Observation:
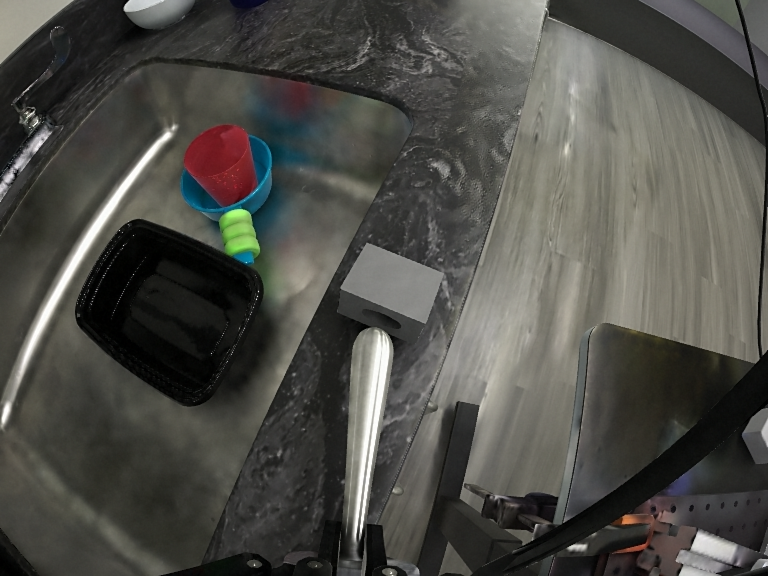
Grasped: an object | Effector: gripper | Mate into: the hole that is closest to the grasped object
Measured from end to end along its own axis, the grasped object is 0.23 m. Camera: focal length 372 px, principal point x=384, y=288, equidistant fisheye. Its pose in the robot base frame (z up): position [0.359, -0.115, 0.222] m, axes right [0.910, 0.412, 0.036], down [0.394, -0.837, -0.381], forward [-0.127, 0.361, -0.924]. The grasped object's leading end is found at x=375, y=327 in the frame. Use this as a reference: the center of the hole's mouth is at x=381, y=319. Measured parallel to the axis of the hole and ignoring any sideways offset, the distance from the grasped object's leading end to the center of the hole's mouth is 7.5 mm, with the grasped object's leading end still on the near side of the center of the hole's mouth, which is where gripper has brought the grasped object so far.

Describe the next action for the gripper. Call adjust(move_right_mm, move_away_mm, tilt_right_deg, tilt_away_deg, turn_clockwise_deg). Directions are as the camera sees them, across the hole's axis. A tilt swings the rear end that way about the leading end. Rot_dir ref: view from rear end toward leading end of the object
adjust(0.8, 2.1, -17, -5, 0)
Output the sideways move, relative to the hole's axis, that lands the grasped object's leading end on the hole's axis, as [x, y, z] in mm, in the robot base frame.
[0.6, -0.6, -2.1]
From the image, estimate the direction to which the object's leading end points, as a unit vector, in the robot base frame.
[-0.32, 0.93, -0.15]
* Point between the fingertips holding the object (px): x=352, y=542
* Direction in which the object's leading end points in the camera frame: [0.09, -0.85, 0.52]
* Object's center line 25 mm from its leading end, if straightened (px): x=356, y=368
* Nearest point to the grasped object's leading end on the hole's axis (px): x=376, y=330
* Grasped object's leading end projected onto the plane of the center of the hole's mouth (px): x=380, y=316
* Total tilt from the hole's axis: 18°
